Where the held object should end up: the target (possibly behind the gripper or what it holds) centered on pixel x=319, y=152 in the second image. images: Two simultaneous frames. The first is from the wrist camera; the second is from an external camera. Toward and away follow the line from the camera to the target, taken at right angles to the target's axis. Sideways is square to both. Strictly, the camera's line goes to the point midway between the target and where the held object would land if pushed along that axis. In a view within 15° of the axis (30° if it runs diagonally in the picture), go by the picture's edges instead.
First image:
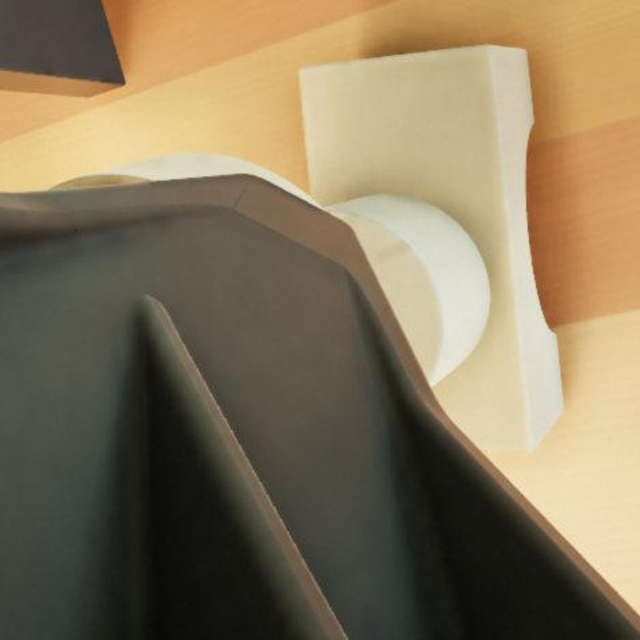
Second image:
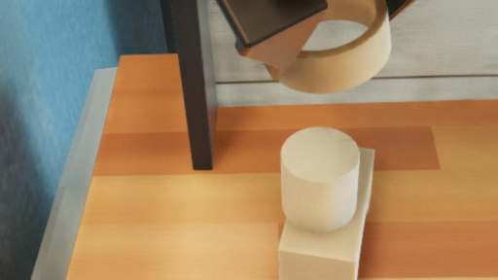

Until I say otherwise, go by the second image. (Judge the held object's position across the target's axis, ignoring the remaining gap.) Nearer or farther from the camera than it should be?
farther
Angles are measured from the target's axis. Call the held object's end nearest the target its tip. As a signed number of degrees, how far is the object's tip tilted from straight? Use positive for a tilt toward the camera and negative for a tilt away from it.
-3°
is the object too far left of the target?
no
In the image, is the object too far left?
No
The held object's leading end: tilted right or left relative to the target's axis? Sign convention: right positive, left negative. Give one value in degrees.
9
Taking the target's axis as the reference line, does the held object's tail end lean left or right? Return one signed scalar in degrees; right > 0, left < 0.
-9
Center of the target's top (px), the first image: (331, 318)
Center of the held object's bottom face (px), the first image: (211, 345)
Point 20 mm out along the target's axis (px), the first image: (278, 345)
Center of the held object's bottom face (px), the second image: (329, 52)
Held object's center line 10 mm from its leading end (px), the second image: (324, 28)
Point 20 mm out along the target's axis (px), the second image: (320, 111)
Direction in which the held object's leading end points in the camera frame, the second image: [0.21, 0.68, 0.70]
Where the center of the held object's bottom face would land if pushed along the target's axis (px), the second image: (326, 145)
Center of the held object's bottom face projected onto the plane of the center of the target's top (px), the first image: (341, 287)
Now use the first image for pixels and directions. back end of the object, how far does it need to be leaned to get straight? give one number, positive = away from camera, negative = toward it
-9°
